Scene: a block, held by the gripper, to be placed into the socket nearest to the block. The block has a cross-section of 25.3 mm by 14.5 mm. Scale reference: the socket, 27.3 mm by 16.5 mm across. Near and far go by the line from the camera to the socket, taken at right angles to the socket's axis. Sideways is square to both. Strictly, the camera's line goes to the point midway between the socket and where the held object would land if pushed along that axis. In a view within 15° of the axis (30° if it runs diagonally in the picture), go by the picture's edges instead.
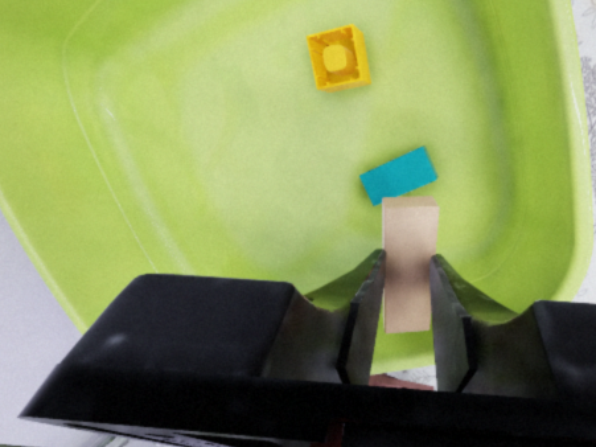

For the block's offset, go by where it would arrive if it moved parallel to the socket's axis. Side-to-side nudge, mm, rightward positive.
8.8 mm
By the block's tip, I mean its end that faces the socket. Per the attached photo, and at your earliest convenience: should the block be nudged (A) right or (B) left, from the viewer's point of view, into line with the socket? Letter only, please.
A
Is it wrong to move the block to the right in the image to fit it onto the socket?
No
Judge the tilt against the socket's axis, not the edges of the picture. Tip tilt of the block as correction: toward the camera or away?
As correction, the tip should be tilted 6° away from the camera.
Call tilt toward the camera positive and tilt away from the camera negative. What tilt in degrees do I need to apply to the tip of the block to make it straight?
-6°
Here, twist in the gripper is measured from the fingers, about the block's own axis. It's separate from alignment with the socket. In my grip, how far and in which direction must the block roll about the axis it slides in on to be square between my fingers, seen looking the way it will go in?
10° clockwise
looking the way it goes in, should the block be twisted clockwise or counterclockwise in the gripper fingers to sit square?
clockwise
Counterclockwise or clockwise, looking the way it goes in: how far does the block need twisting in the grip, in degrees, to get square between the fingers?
clockwise, 10 degrees
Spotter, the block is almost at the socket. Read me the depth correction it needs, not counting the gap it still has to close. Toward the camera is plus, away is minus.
+1.6 mm
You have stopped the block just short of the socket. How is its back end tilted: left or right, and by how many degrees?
Left, 15°
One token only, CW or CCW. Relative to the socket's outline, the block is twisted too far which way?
CCW
